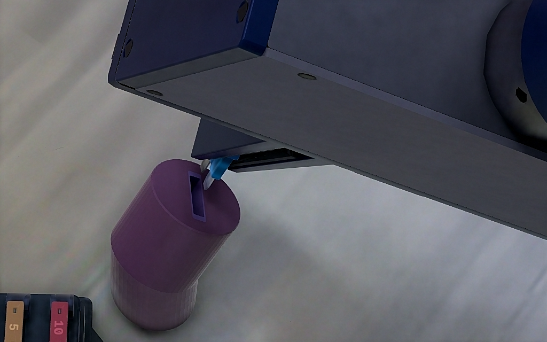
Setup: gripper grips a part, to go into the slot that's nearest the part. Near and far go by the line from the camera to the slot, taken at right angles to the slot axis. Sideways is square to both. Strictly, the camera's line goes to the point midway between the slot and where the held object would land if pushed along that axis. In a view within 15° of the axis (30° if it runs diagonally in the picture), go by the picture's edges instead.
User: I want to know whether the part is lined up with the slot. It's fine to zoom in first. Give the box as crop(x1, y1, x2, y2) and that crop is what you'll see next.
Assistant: crop(140, 110, 250, 220)
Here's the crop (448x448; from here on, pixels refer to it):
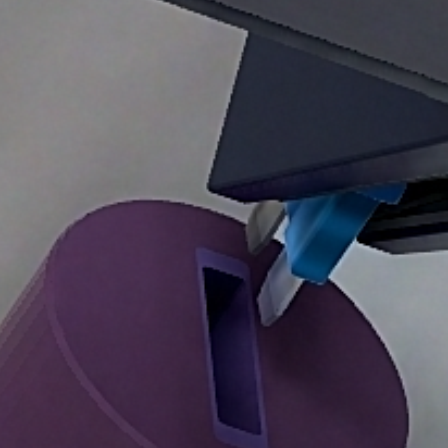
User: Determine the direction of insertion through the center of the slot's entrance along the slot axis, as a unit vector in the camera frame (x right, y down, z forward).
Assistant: [-0.49, 0.67, 0.56]
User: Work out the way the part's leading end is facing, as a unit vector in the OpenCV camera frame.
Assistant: [-0.48, 0.73, 0.49]
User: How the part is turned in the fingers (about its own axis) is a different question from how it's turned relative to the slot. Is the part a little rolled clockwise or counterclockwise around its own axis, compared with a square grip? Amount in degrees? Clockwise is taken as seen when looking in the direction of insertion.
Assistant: 0°
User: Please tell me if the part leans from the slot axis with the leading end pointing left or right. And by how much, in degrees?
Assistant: 3° right
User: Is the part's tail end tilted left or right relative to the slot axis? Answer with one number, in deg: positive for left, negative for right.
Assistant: 3
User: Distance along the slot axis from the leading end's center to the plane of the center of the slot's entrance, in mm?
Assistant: 4.4 mm
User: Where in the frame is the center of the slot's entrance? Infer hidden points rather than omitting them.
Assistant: [231, 349]
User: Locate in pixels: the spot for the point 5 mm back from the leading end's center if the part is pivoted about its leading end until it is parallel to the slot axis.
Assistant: [285, 235]
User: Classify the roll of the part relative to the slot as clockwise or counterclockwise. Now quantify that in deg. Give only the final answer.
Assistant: 1° clockwise
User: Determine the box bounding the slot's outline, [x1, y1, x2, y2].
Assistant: [202, 264, 262, 436]
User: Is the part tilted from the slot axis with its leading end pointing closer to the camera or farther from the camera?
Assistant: Closer
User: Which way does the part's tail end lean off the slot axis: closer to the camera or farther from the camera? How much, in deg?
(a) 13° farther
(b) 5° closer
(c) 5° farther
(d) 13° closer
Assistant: c
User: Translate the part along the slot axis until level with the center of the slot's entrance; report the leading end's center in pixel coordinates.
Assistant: [231, 312]
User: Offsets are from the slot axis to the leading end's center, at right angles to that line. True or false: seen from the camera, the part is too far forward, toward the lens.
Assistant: False
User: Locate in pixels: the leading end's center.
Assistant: [256, 276]
